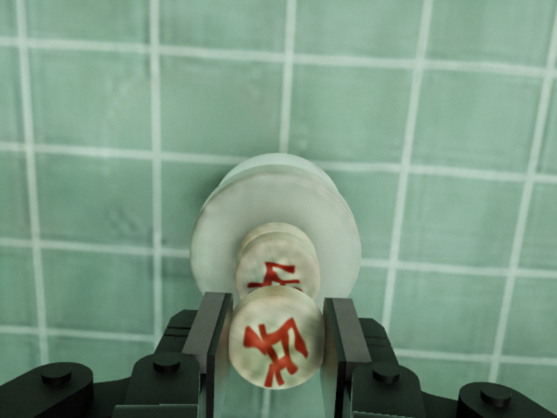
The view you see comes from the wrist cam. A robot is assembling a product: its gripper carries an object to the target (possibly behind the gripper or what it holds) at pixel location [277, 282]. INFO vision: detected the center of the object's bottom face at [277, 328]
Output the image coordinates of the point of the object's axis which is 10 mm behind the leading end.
[276, 346]
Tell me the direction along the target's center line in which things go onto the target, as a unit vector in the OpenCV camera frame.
[0.01, -0.29, 0.96]
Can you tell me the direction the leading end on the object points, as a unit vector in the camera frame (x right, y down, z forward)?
[0.01, -0.24, 0.97]
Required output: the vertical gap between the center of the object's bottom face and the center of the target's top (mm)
19.1 mm
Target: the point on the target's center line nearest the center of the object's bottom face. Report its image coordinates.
[276, 312]
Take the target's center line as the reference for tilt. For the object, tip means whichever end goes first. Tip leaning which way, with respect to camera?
Away from the camera.
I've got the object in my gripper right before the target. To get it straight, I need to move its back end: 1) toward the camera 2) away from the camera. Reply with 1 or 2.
2
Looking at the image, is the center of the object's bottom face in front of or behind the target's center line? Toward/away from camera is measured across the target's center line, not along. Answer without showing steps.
behind
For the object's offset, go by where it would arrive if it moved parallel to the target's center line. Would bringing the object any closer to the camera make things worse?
No
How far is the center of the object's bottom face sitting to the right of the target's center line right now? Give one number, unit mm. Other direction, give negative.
0.4
